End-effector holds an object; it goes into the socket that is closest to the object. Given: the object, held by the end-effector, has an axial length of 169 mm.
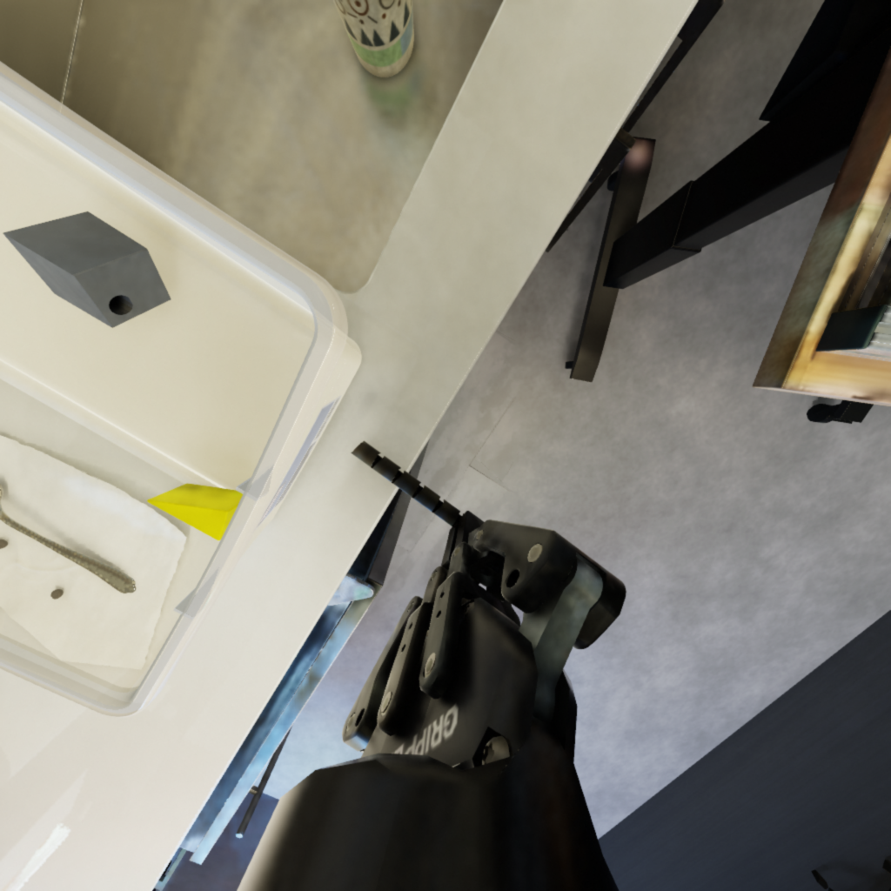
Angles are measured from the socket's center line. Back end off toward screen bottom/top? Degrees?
Toward screen bottom, 5°

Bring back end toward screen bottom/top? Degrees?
Toward screen top, 5°

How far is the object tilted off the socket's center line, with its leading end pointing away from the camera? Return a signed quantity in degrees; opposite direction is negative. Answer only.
1

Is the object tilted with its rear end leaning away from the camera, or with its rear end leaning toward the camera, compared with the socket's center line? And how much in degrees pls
Toward, 1°

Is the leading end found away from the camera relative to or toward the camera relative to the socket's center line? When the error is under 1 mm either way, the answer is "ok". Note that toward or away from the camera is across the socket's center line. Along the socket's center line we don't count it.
ok
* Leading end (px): (356, 446)
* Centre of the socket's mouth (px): (121, 305)
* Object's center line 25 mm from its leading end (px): (390, 470)
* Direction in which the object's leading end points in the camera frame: [-0.80, -0.60, -0.07]
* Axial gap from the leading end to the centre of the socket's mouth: 148.0 mm
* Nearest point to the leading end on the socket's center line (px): (356, 446)
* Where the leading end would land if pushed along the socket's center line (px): (121, 304)
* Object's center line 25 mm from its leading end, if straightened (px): (392, 467)
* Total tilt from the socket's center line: 5°
